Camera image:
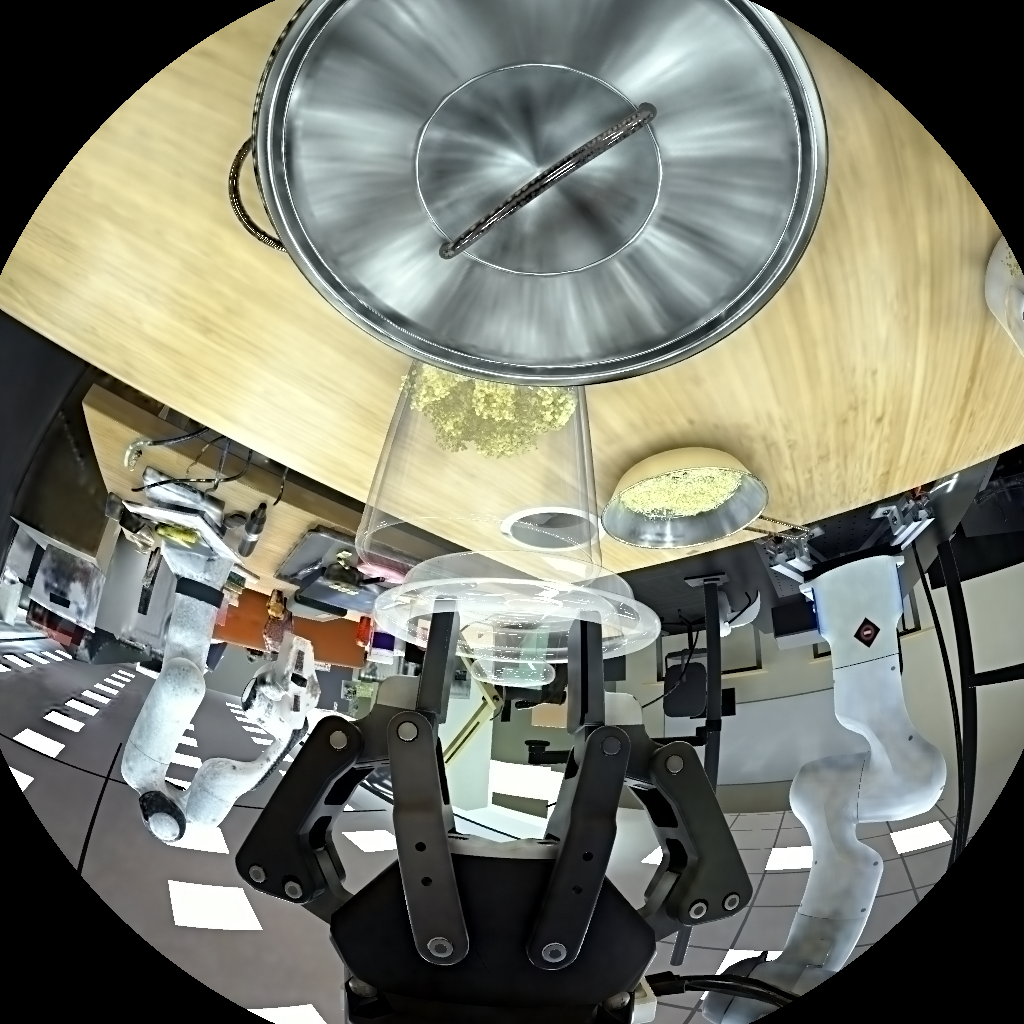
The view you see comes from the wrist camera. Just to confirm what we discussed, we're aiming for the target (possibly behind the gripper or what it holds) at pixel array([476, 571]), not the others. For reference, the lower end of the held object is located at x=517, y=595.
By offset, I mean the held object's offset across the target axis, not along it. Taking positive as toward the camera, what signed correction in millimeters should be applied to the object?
-4.5 mm
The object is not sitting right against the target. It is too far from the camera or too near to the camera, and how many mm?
Too near to the camera, by 4.5 mm.
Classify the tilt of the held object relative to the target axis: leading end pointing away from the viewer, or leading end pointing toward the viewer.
away
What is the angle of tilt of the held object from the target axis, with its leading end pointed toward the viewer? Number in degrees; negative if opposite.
-3
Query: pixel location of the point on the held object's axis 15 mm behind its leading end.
x=515, y=639
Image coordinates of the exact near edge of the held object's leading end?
x=529, y=547
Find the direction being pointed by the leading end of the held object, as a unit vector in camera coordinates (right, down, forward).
[0.07, -0.86, 0.51]
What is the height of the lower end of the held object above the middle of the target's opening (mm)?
9.0
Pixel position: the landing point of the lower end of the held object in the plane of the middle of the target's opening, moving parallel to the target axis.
x=519, y=570
